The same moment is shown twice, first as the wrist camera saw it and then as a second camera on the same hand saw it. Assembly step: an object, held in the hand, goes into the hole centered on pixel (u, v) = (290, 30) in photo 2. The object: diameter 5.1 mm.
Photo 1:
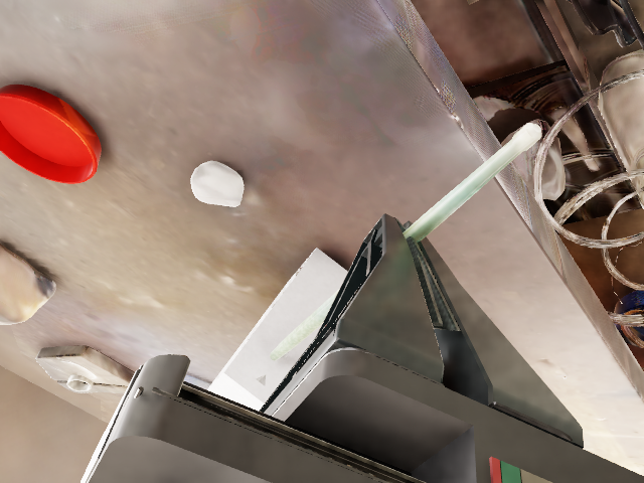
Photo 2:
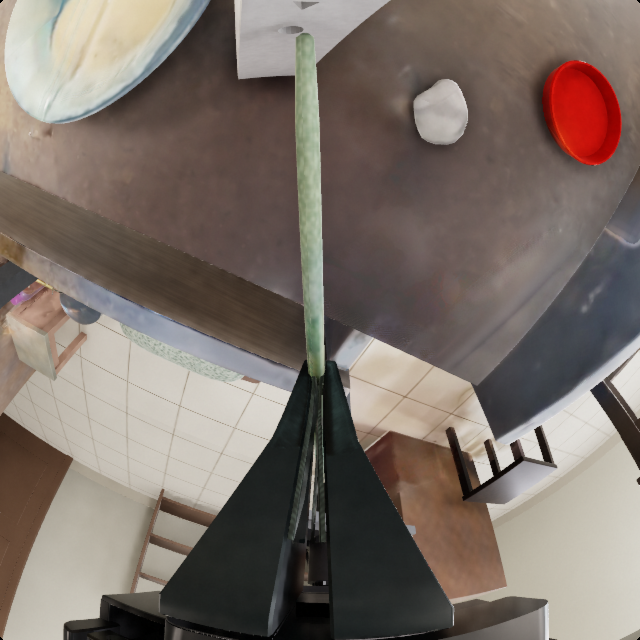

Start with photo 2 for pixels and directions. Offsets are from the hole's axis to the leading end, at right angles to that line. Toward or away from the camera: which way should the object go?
Away from the camera
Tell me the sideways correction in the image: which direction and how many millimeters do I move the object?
Left, 3.0 mm
